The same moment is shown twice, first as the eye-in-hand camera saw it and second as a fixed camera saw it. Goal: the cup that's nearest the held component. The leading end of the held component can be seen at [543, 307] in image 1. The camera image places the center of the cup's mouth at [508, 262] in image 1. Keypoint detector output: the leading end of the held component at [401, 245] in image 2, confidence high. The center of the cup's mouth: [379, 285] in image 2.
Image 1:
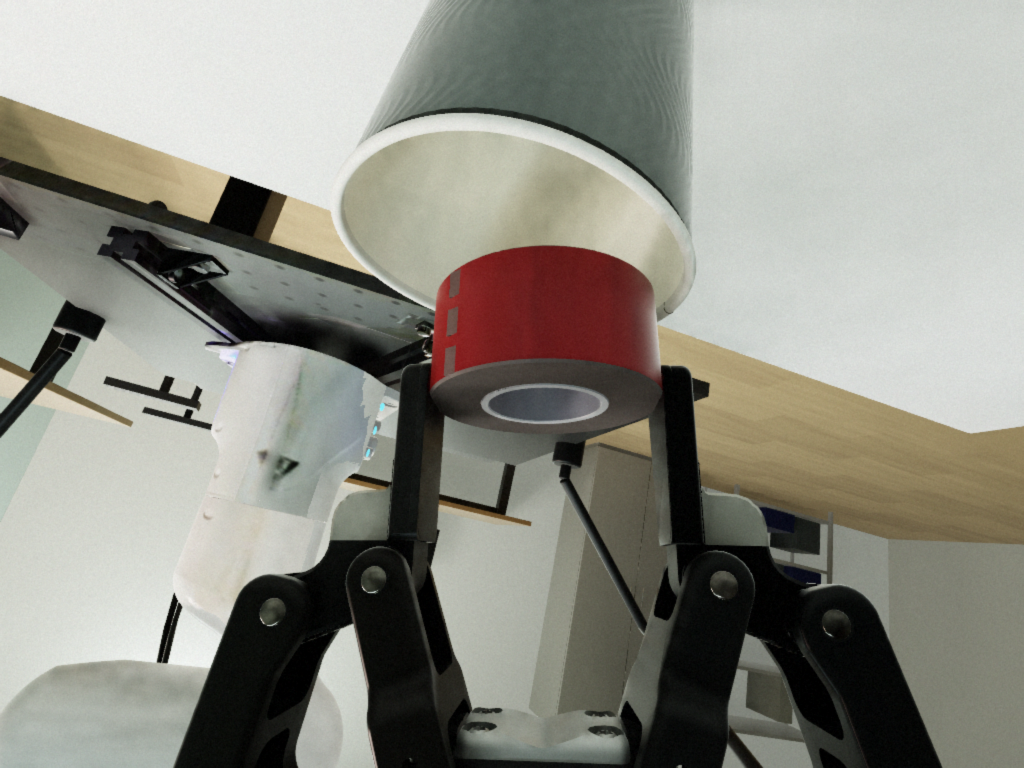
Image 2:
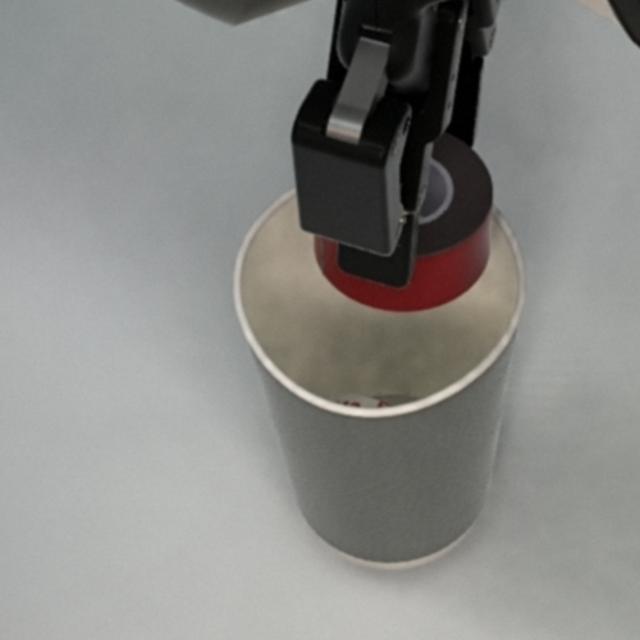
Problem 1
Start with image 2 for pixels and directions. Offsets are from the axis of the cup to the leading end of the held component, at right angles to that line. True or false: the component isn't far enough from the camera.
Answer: False
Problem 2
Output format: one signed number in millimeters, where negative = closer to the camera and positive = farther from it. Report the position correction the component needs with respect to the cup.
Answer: -8.3
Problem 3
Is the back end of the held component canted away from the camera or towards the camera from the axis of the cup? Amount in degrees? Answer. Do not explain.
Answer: 10° away
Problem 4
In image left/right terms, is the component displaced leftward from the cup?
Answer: No
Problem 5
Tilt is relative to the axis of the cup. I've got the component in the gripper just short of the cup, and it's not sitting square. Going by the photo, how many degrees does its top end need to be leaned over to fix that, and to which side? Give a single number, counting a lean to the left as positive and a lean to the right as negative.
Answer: 3°
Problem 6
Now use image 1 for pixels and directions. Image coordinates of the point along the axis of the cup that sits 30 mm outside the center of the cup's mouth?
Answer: [481, 374]
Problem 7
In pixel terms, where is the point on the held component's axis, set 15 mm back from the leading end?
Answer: [543, 363]
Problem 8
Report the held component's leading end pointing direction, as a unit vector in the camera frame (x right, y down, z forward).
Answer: [0.02, -0.94, 0.34]
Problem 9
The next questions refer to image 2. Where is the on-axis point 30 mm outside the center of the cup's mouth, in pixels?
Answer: [376, 234]
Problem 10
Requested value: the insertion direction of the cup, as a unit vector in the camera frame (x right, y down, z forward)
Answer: [-0.02, 0.47, 0.88]
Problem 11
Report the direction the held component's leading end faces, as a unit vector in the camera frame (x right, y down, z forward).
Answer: [-0.06, 0.62, 0.78]
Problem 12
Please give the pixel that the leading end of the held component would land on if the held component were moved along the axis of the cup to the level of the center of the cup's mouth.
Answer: [402, 260]
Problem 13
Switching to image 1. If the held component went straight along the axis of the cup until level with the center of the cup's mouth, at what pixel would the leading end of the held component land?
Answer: [549, 276]
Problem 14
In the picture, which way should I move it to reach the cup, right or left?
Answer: left
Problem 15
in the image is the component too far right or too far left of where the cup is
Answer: too far right
